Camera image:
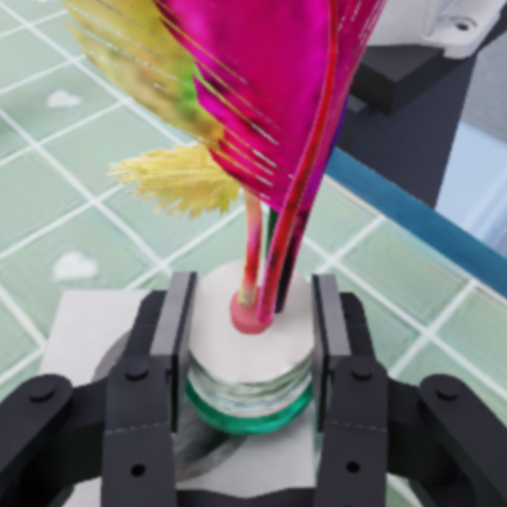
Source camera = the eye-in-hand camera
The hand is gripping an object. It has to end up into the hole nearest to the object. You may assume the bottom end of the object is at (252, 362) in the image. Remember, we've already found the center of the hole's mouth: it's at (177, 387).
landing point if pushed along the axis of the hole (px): (252, 376)
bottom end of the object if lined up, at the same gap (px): (176, 374)
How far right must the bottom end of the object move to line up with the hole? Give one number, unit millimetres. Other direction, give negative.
-22
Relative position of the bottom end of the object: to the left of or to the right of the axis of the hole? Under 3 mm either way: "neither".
right
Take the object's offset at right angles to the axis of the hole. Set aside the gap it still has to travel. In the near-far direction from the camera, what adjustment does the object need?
Move it nearer the camera.
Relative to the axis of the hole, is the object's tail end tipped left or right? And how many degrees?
1° left
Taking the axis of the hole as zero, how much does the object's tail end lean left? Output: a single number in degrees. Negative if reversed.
1
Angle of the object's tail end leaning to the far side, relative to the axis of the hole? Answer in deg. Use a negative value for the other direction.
-1
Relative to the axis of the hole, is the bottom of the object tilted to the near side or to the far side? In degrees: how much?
1° to the far side
